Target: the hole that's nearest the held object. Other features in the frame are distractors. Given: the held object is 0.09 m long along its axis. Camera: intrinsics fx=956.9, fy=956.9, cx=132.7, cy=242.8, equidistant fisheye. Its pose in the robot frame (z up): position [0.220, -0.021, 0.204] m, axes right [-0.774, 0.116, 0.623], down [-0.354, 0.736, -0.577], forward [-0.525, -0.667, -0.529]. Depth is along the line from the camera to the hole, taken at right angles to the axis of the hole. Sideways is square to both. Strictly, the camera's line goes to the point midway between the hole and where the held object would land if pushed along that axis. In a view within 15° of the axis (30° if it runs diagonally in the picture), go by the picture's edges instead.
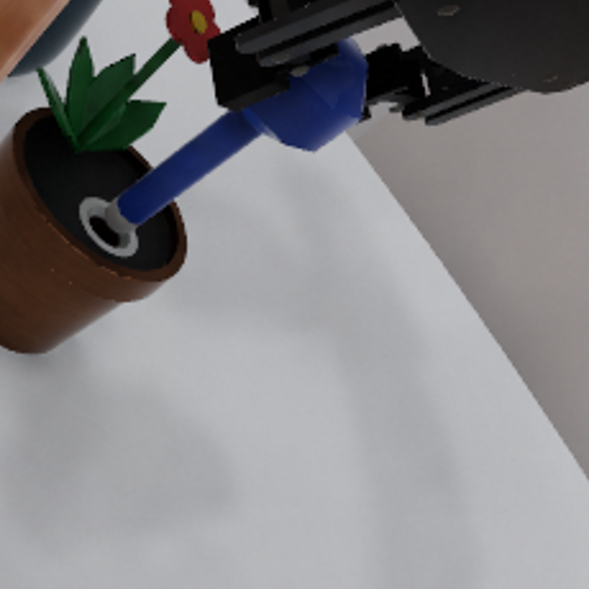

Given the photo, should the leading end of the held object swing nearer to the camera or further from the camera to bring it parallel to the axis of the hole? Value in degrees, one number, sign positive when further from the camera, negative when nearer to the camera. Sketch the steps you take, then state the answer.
Leading end at (115, 221)
50 mm back along its center line: (234, 130)
If it were straight, that would be at (227, 113)
The difference has a component of 5.6 px nearer to the camera
At about 1.42 px/mm, that's 5.6 / 1.42 = 3.9 mm
Its back end leans asin(3.9 / 50) = 4° that way, so its leading end points further from the camera
Final answer: -4
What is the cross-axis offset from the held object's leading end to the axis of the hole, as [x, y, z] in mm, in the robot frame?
[-0.1, -0.2, 0.0]
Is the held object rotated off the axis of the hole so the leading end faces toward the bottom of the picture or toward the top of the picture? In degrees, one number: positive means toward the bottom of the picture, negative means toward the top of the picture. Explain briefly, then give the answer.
Leading end at (115, 221)
50 mm back along its center line: (234, 130)
If it were straight, that would be at (227, 113)
The difference has a component of 16.9 px toward the bottom of the picture
At about 3.69 px/mm, that's 16.9 / 3.69 = 4.6 mm
Its back end leans asin(4.6 / 50) = 5° that way, so its leading end points toward the top of the picture
Final answer: -5
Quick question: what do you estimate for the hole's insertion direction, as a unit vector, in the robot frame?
[0.00, 0.00, -1.00]
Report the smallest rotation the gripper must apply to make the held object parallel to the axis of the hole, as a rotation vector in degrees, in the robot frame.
[7, 2, 0]
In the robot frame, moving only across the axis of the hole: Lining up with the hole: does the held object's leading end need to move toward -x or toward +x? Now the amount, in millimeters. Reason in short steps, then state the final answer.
Move toward the bottom of the picture ≈ 0.0 mm, along [-0.81, 0.59, 0.00]
Move further from the camera ≈ 0.2 mm, along [-0.59, -0.81, 0.00]
x: 0.0 × -0.81 + 0.2 × -0.59 = -0.1 mm
Final answer: -x, 0.1 mm
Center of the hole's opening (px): (109, 226)
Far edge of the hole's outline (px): (118, 217)
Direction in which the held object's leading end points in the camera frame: [-0.65, 0.48, 0.59]
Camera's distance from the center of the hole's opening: 28.7 cm
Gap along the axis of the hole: 3.1 mm
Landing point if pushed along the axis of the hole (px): (108, 227)
